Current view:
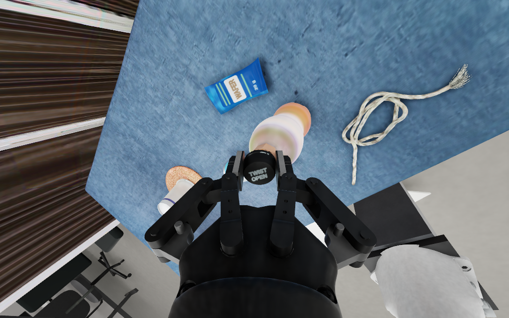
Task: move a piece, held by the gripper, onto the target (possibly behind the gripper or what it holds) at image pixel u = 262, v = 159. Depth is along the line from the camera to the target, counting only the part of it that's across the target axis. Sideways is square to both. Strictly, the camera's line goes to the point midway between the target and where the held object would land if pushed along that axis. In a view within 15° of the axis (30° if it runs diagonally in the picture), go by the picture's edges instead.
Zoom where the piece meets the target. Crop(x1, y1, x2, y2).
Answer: crop(210, 120, 310, 220)
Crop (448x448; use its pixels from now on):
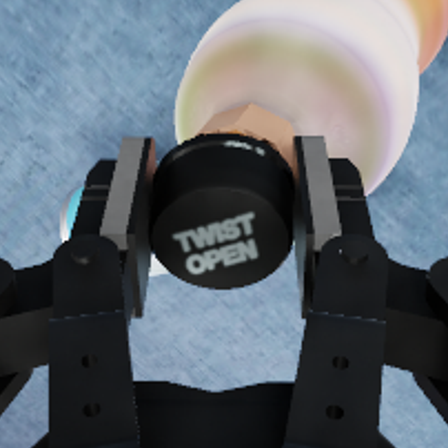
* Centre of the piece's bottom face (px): (223, 190)
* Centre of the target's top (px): (235, 177)
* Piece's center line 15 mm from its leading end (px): (222, 236)
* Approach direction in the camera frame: [0.33, -0.42, 0.85]
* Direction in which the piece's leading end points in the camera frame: [0.04, -0.63, 0.78]
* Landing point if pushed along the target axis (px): (235, 174)
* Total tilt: 21 degrees
